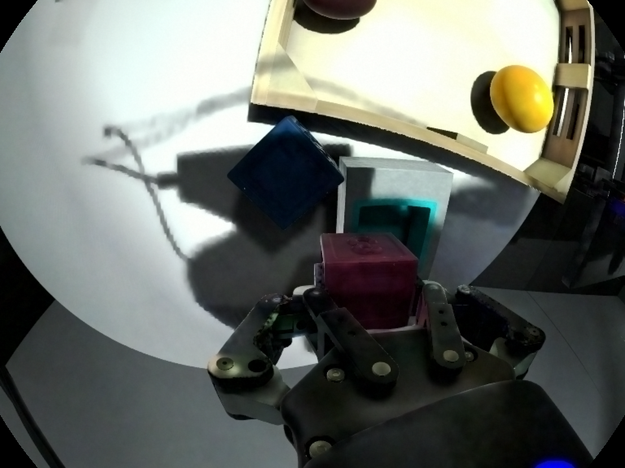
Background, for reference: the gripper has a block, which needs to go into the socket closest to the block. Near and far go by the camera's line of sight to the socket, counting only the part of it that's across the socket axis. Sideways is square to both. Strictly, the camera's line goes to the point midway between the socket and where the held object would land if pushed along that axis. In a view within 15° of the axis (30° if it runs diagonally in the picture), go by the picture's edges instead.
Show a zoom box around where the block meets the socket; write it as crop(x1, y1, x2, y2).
crop(190, 130, 470, 410)
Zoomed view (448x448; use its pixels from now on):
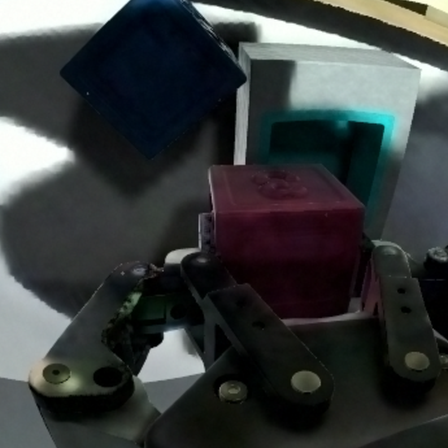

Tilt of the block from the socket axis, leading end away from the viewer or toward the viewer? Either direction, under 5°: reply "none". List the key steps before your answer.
If it were straight, the block would be seen about 37° from end-on
It's seen about 27° from end-on
Its rear end leans 37 - 27 = 10° toward the viewer, so its leading end points away from the viewer
=> away

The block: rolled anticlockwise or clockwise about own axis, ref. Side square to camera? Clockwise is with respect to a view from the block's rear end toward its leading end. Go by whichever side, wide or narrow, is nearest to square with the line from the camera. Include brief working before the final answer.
Across its leading end, its midline runs from (209, 218) to (317, 214)
Square to the camera, that would run from (213, 237) to (315, 195)
So it's rolled about 23° clockwise
=> clockwise

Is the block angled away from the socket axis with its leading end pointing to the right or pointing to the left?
left
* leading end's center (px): (264, 216)
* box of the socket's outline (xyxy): [261, 119, 385, 226]
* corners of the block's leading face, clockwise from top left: (208, 164), (321, 162), (311, 261), (209, 266)
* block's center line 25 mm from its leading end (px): (274, 241)
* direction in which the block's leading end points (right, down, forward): [-0.01, -0.29, 0.96]
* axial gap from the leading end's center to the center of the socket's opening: 9.7 mm
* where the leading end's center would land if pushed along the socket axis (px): (261, 205)
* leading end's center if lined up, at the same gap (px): (329, 186)
